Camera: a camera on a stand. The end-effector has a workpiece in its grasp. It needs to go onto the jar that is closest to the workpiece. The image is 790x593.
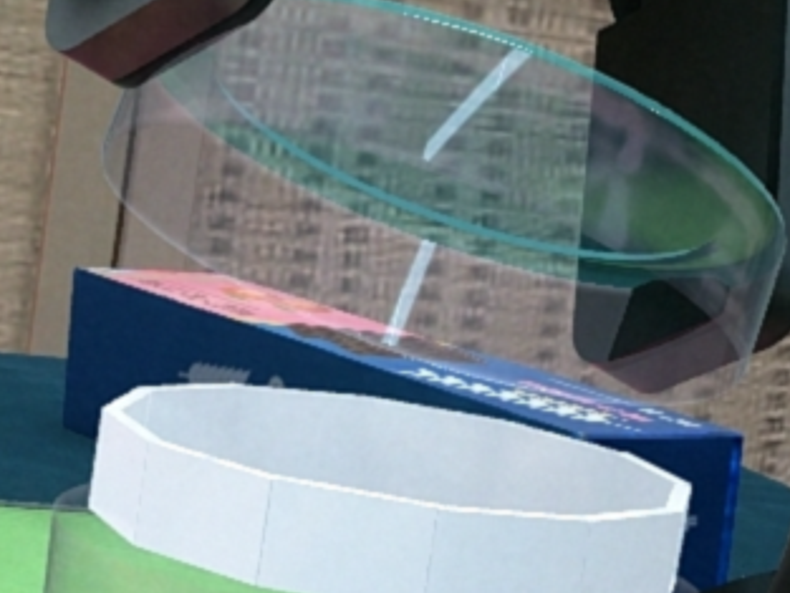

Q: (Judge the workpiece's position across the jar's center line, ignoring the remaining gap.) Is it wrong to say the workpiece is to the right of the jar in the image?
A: Yes
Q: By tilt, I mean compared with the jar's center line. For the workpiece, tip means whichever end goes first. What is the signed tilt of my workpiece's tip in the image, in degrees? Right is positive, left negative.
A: -10°
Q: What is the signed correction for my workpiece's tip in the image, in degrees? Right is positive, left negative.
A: 10°
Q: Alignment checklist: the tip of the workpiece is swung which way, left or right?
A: left
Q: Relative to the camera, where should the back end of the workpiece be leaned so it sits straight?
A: Toward the camera
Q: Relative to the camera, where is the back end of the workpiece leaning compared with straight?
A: Away from the camera
